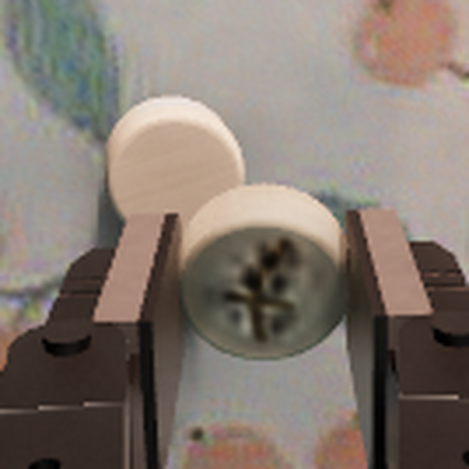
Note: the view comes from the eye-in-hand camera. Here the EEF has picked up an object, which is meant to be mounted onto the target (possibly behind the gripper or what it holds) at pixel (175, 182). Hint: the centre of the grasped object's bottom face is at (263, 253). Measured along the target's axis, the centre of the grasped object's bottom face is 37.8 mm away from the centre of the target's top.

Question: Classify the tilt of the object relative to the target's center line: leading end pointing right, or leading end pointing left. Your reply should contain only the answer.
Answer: Right

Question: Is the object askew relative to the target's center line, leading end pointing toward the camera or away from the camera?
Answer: Toward

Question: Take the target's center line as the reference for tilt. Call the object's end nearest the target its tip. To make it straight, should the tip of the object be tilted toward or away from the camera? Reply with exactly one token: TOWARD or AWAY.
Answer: AWAY
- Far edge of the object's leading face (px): (277, 321)
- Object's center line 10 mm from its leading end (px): (263, 293)
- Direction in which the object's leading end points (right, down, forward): [0.01, -0.42, 0.91]
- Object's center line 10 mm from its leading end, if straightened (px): (271, 278)
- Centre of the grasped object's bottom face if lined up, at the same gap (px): (180, 256)
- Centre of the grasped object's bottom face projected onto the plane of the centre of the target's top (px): (243, 180)
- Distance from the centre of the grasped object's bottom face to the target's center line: 11.9 mm
